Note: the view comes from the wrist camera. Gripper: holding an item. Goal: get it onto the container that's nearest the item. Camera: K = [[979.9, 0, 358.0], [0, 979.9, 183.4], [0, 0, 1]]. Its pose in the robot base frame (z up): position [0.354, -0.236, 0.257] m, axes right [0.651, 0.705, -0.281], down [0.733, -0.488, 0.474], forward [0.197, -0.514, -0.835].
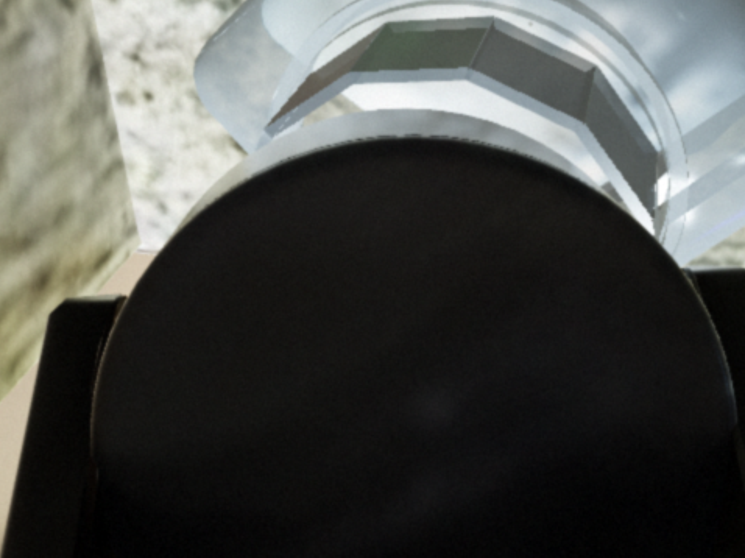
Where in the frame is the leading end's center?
(404, 375)

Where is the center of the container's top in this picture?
(433, 265)

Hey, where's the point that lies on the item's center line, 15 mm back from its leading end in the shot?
(409, 440)

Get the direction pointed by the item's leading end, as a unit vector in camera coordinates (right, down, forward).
[0.01, -0.19, 0.98]

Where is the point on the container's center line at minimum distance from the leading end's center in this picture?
(401, 346)

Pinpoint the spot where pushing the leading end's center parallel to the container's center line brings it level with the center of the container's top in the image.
(435, 292)

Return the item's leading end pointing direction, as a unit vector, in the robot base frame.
[0.07, -0.41, -0.91]

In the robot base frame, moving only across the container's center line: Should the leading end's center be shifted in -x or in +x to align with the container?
-x

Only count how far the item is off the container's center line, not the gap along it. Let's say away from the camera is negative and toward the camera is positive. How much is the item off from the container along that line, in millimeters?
-3.5 mm

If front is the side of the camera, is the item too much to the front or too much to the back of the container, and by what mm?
Too much to the back, 3.5 mm.

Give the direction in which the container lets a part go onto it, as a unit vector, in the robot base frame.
[0.00, 0.00, -1.00]

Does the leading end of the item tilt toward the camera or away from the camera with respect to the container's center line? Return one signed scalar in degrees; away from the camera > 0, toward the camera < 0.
23
